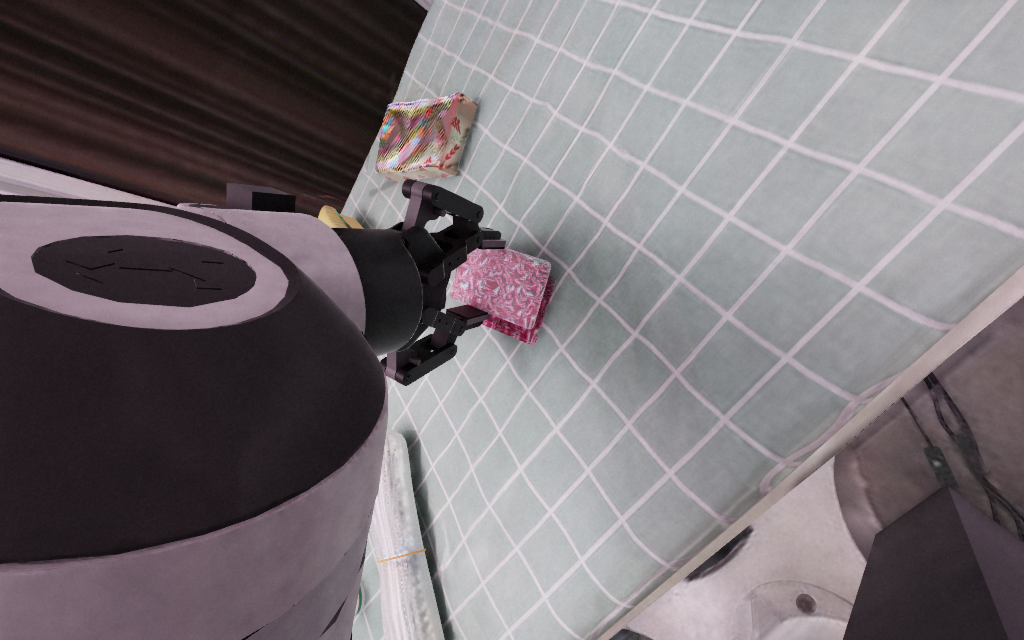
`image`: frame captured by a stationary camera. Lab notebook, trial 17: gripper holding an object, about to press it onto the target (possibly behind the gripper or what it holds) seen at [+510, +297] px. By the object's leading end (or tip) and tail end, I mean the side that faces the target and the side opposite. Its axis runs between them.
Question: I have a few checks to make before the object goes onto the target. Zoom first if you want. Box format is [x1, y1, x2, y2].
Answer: [400, 180, 590, 370]
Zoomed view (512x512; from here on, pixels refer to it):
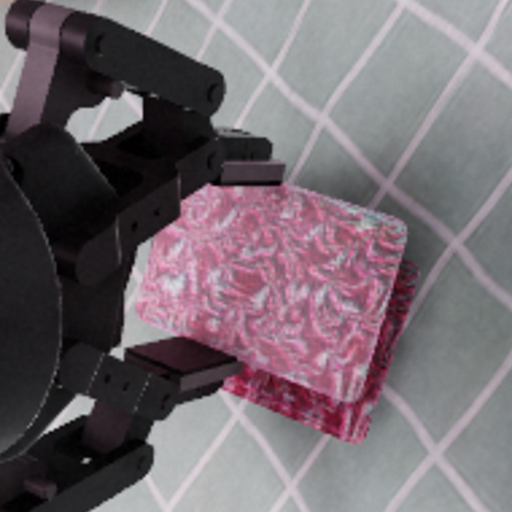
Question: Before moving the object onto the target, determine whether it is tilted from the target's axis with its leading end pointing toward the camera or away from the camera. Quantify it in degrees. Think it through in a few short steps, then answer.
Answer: Leading end at [254, 305]
10 mm back along its center line: [238, 304]
If it were straight, that would be at [231, 299]
The difference has a component of 6.6 px toward the camera
At about 2.19 px/mm, that's 6.6 / 2.19 = 3.0 mm
Its tail end leans asin(3.0 / 10) = 17° that way, so its leading end points away from the camera
Answer: away, 17°
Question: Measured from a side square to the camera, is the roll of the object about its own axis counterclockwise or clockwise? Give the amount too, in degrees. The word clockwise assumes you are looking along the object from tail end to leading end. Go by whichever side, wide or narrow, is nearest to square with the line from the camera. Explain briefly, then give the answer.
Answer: Across its leading end, its midline runs from [239, 359] to [270, 250]
Square to the camera, that would run from [251, 362] to [258, 248]
So it's rolled about 15° clockwise
Answer: clockwise, 15°
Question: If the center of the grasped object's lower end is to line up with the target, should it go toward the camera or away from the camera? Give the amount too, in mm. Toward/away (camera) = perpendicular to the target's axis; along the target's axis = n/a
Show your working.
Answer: Leading end at [254, 305], target at [296, 316]
Gap along the axis ≈ 19.4 mm
Pushed straight on, it lands at [297, 317]
Its miss has a component of 0.9 px toward the camera
Scale that way ≈ 2.18 px/mm
Offset = 0.9 / 2.18 = 0.4 mm
Answer: away, 0.4 mm
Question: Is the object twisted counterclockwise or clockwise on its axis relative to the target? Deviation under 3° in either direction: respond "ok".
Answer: ok
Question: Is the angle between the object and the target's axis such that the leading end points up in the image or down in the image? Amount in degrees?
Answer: up, 6°
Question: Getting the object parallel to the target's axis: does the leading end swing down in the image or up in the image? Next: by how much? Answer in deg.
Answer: down, 6°
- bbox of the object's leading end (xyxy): [132, 212, 392, 407]
